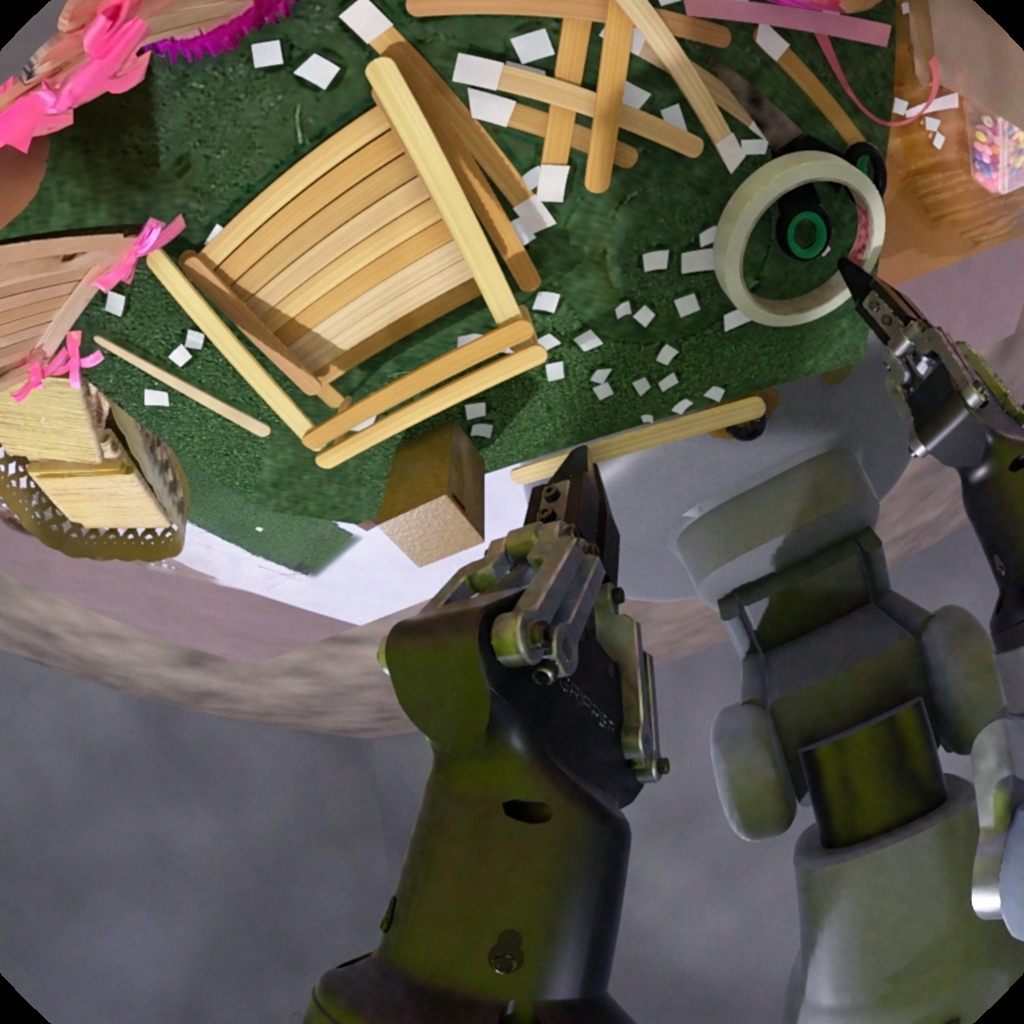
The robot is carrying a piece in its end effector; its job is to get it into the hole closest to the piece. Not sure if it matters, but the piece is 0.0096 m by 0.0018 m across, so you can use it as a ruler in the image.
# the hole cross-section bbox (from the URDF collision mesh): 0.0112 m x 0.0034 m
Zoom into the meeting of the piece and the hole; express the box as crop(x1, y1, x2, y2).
crop(440, 410, 590, 560)
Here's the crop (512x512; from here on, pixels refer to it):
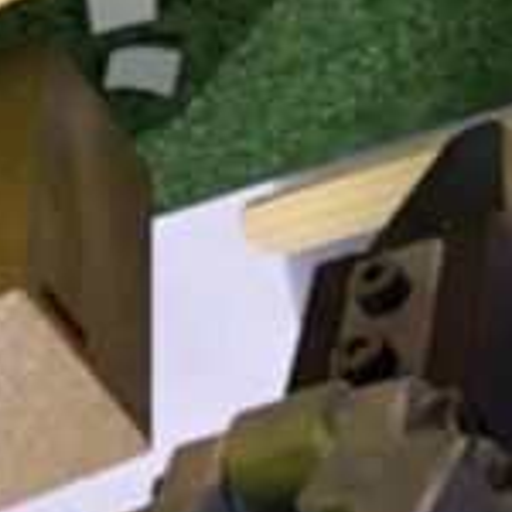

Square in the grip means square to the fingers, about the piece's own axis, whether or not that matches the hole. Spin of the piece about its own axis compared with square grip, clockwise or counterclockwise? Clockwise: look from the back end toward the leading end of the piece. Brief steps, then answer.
Across its leading end, its midline runs from [231, 215] to [259, 251]
Square in the fingers, that would run from [231, 212] to [259, 254]
So it's rolled about 9° counterclockwise
So: counterclockwise

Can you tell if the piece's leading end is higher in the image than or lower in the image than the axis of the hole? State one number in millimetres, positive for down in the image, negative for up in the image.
-0.4

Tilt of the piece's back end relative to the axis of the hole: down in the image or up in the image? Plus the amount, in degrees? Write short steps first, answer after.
Leading end at [245, 233]
20 mm back along its center line: [385, 191]
If it were straight, that would be at [387, 172]
The difference has a component of 16.4 px down in the image
At about 8.06 px/mm, that's 16.4 / 8.06 = 2.0 mm
Its back end leans asin(2.0 / 20) = 6° that way, so its leading end points up in the image
So: 6 degrees down

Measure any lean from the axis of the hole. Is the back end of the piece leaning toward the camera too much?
Yes

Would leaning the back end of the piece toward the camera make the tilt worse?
Yes
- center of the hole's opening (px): [64, 316]
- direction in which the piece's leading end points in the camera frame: [-0.86, 0.23, 0.45]
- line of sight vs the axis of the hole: 68 degrees
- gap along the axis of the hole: 26.6 mm
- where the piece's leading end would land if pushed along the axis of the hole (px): [68, 310]
